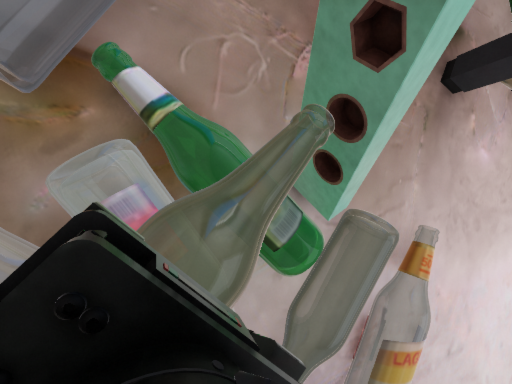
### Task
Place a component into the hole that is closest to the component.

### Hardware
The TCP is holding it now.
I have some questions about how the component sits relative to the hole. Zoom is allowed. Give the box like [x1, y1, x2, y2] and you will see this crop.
[140, 0, 400, 260]
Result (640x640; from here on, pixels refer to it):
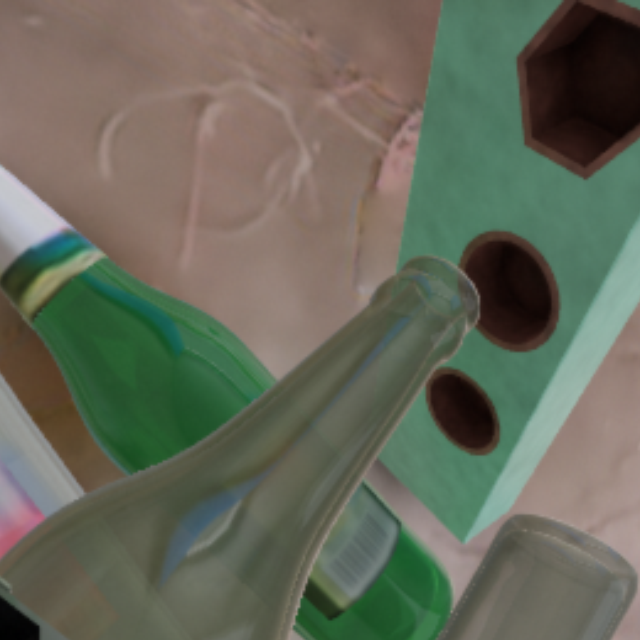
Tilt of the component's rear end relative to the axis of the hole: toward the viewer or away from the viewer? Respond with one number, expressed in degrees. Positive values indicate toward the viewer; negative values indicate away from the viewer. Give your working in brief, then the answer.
If it were straight, the component would be seen about 51° from end-on
It's seen about 56° from end-on
Its rear end leans 56 - 51 = 5° away from the viewer, so its leading end points toward the viewer
So: -5
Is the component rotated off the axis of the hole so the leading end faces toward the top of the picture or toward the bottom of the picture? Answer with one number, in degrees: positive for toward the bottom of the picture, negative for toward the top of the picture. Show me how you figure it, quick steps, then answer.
Leading end at (443, 289)
50 mm back along its center line: (335, 411)
If it were straight, that would be at (307, 366)
The difference has a component of 52.4 px toward the bottom of the picture
At about 3.7 px/mm, that's 52.4 / 3.7 = 14.2 mm
Its rear end leans asin(14.2 / 50) = 16° that way, so its leading end points toward the top of the picture
So: -16
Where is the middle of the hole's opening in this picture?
(504, 294)
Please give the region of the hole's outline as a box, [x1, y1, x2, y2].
[464, 240, 551, 344]
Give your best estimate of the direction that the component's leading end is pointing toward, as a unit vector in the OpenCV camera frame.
[0.65, -0.73, 0.20]
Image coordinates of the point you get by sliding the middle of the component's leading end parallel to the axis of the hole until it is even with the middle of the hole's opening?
(486, 265)
